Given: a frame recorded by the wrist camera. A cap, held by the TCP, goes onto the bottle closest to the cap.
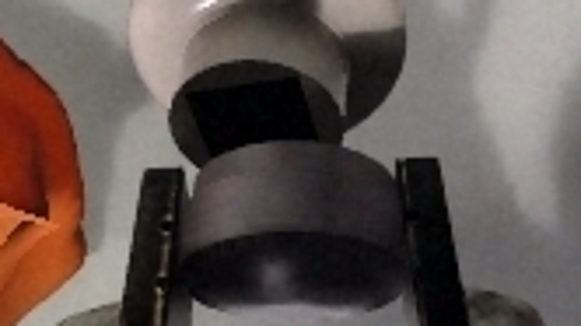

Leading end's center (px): (294, 192)
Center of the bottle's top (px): (256, 127)
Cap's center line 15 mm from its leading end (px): (294, 273)
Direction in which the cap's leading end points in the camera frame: [0.01, -0.78, 0.62]
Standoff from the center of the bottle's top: 7.9 mm
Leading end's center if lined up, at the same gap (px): (252, 159)
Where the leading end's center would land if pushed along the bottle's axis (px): (296, 160)
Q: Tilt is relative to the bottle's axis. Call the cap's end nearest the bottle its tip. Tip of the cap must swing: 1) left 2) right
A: 2
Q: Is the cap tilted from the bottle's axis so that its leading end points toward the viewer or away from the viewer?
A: Toward
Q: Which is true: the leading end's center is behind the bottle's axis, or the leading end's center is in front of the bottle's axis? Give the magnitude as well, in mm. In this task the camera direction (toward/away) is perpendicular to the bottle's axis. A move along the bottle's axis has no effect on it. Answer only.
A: Behind, 7.5 mm
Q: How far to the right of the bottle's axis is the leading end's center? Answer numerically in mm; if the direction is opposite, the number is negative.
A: 8.0
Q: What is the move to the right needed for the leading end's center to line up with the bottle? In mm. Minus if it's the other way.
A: -8.0
